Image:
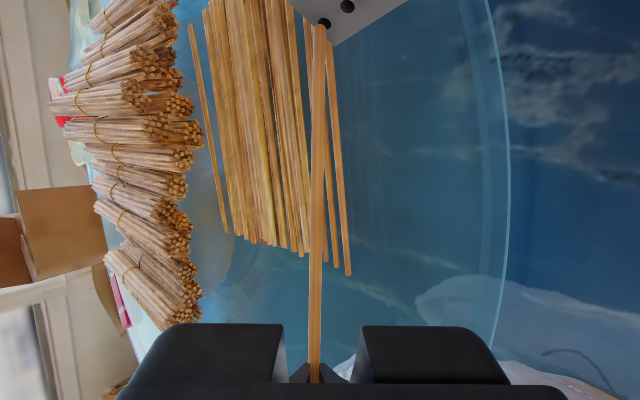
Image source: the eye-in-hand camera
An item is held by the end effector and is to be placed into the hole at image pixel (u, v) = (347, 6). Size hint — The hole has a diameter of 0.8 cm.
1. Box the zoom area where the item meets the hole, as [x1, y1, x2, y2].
[280, 0, 380, 100]
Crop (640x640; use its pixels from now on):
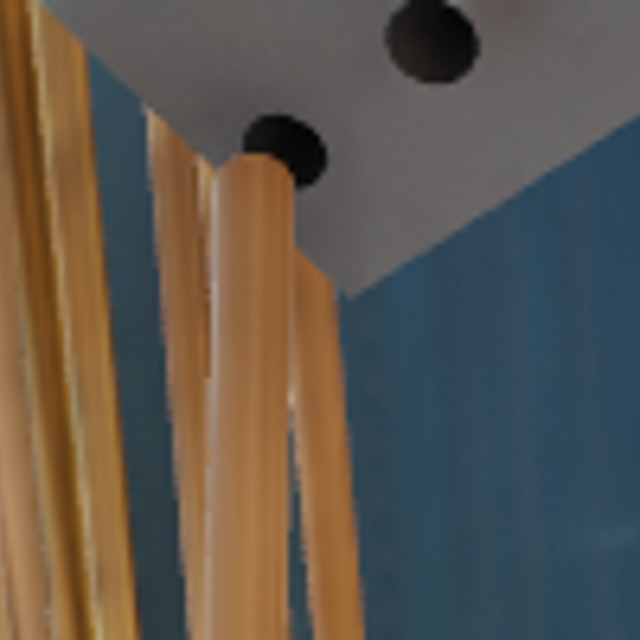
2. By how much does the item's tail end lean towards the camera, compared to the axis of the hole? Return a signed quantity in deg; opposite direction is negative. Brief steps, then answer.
If it were straight, the item would be seen about 46° from end-on
It's seen about 52° from end-on
Its tail end leans 52 - 46 = 6° away from the camera, so its leading end points towards the camera
So: -6
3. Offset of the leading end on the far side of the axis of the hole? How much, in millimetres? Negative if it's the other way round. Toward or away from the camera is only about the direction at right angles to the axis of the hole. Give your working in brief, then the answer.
Leading end at (254, 179), hole at (431, 42)
Gap along the axis ≈ 8.8 mm
Pushed straight in, it lands at (277, 103)
Its miss has a component of 110.7 px away from the camera
Scale that way ≈ 9.86 px/mm
Offset = 110.7 / 9.86 = 11.2 mm
So: 11.2
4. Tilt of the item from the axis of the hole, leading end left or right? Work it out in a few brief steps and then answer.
Leading end at (254, 179)
30 mm back along its center line: (248, 496)
If it were straight, that would be at (170, 455)
The difference has a component of 85.8 px right
At about 11.87 px/mm, that's 85.8 / 11.87 = 7.2 mm
Its tail end leans asin(7.2 / 30) = 14° that way, so its leading end points left
So: left
